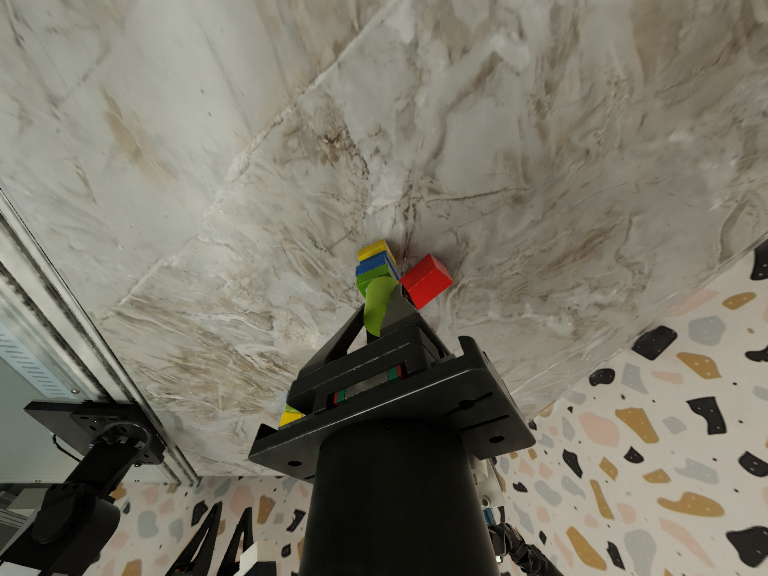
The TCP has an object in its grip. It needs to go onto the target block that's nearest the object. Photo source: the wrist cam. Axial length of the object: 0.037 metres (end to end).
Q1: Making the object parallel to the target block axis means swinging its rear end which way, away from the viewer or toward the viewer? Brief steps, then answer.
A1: If it were straight, the object would be seen about 38° from end-on
It's seen about 33° from end-on
Its rear end leans 38 - 33 = 5° toward the viewer, so its leading end points away from the viewer
=> away
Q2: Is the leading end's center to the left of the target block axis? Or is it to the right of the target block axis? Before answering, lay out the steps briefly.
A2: Leading end at (384, 291), target block at (379, 291)
Gap along the axis ≈ 3.0 mm
Pushed straight on, it lands at (384, 289)
Its miss has a component of 5.1 px to the right
Scale that way ≈ 1.24 px/mm
Offset = 5.1 / 1.24 = 4.1 mm
=> right
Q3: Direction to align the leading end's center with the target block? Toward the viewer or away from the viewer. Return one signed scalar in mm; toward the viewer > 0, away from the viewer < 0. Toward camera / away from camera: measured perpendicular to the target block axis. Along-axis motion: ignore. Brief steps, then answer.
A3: Leading end at (384, 291), target block at (379, 291)
Gap along the axis ≈ 3.0 mm
Pushed straight on, it lands at (384, 289)
Its miss has a component of 2.1 px toward the viewer
Scale that way ≈ 0.98 px/mm
Offset = 2.1 / 0.98 = 2.1 mm
=> -2.1
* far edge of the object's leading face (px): (385, 305)
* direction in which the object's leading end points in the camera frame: [0.01, -0.53, 0.85]
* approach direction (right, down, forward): [-0.06, -0.60, 0.80]
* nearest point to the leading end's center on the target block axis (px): (379, 294)
